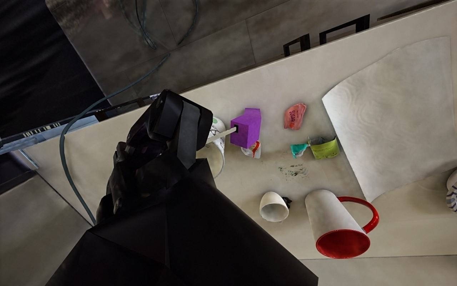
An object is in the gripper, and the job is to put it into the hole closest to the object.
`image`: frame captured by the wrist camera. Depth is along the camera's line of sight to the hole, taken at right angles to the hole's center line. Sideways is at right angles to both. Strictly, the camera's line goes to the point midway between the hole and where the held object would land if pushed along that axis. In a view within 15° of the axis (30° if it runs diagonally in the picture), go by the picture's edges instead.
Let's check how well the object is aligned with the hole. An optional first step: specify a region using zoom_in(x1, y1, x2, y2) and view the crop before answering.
zoom_in(190, 70, 290, 170)
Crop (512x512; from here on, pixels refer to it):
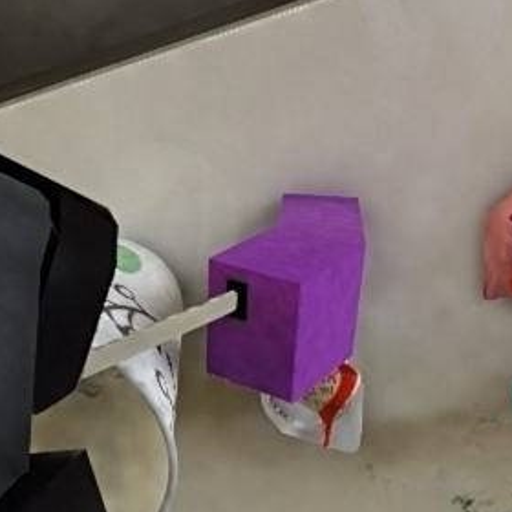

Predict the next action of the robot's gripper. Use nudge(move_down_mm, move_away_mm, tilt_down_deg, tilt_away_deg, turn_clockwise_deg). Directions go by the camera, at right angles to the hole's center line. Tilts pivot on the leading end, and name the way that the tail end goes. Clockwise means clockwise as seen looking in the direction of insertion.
nudge(0.2, 4.5, 4, 2, 1)

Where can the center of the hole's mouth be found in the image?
(236, 300)

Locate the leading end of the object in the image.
(235, 299)

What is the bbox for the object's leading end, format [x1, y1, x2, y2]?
[233, 289, 237, 309]

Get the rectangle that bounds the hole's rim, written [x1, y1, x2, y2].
[226, 278, 247, 321]

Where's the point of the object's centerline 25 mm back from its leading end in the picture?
(182, 323)

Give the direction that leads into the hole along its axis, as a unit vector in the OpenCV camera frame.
[0.59, -0.38, 0.71]

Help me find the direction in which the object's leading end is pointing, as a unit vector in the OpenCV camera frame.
[0.60, -0.31, 0.73]

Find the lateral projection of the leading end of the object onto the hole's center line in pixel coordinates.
(225, 306)

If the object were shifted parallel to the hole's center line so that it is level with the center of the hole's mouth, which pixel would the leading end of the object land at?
(246, 293)

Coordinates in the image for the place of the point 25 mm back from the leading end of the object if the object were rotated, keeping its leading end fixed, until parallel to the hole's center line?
(182, 329)
